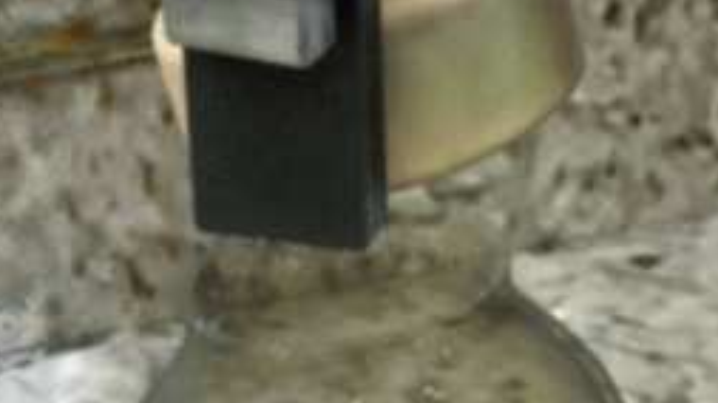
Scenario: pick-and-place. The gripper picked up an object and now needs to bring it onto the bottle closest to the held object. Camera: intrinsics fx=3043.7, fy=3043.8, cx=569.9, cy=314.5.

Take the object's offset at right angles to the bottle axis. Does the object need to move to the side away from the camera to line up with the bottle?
No

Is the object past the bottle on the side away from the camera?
Yes

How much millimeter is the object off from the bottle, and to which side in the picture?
8.9 mm to the right

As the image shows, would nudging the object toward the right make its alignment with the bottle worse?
Yes

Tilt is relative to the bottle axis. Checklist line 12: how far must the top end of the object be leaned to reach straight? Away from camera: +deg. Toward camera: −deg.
-3.1°

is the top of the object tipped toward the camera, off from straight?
no

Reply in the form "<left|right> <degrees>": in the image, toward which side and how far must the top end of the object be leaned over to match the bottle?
right 8.8

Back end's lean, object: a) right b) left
b

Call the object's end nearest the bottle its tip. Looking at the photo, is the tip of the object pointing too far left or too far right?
It's pointing too far right.
